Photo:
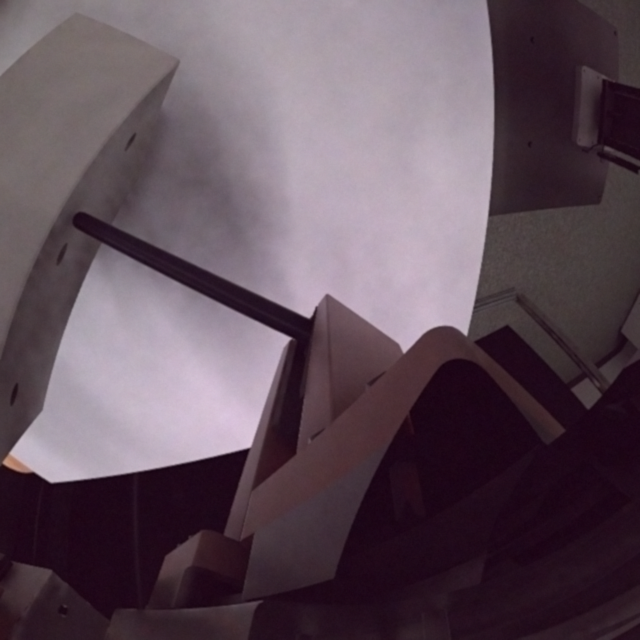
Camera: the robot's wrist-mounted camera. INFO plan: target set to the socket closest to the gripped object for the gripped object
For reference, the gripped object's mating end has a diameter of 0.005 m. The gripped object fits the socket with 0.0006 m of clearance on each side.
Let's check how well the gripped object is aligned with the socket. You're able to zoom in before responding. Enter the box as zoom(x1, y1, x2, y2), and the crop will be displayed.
zoom(30, 130, 190, 290)
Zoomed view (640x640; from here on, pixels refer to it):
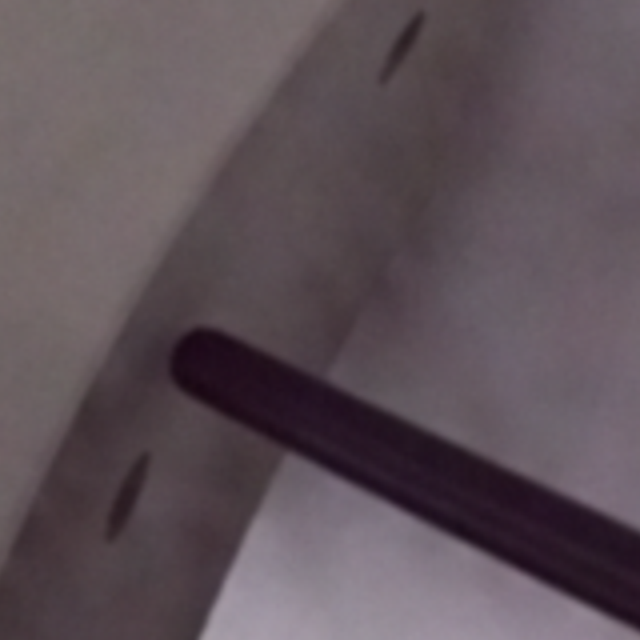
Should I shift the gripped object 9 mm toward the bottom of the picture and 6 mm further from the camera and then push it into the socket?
Not yet. Swing the gripped object's rear end 5.6° further from the camera, pivoting on its leading end. Then make that move, and push it straight in.
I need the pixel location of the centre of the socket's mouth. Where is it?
[127, 497]
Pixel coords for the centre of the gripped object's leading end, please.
[175, 348]
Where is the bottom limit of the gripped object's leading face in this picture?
[159, 380]
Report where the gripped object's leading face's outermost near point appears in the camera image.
[166, 341]
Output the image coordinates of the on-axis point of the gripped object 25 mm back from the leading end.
[534, 527]
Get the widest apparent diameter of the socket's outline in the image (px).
101 px
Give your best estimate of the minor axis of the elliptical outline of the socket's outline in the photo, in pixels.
22 px
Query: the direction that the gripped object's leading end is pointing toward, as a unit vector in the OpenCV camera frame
[-0.79, -0.40, -0.47]
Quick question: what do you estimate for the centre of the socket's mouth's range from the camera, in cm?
8.5 cm
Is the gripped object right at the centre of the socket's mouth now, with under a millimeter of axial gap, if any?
yes
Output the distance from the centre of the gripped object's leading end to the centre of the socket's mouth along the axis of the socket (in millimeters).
0 mm
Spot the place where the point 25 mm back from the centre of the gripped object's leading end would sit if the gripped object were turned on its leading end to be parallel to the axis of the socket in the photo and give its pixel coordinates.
[534, 525]
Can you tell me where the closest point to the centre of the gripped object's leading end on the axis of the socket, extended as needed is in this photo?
[132, 499]
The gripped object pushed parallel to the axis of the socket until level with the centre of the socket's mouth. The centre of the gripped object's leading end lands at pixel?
[171, 346]
